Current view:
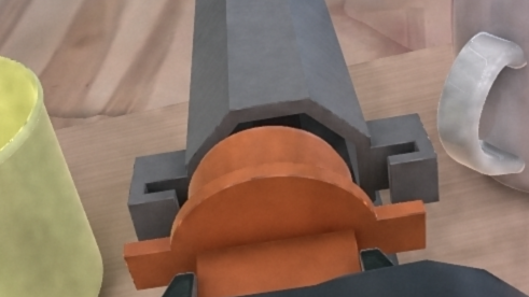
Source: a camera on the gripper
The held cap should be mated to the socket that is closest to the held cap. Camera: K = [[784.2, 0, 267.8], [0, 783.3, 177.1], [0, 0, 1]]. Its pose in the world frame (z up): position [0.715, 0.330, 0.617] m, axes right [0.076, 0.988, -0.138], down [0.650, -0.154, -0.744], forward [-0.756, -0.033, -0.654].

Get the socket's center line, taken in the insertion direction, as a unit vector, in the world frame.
[-0.99, 0.00, -0.14]
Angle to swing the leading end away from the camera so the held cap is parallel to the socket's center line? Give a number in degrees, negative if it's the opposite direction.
10
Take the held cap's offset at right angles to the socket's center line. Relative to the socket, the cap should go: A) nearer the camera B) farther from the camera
B
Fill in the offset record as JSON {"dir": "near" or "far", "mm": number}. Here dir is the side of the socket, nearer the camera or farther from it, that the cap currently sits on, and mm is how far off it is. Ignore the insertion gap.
{"dir": "near", "mm": 11.3}
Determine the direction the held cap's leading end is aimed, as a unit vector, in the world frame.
[-1.00, 0.01, 0.04]
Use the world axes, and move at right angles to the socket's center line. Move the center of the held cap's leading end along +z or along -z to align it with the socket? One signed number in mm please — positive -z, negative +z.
11.4
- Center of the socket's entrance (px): (282, 184)
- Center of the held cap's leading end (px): (269, 183)
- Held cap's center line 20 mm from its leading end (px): (276, 246)
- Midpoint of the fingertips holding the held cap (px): (280, 282)
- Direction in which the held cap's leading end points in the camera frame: [-0.07, -0.68, 0.73]
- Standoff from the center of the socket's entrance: 16.2 mm
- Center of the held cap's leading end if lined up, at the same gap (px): (287, 220)
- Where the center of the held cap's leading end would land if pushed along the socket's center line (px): (265, 148)
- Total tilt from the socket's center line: 10 degrees
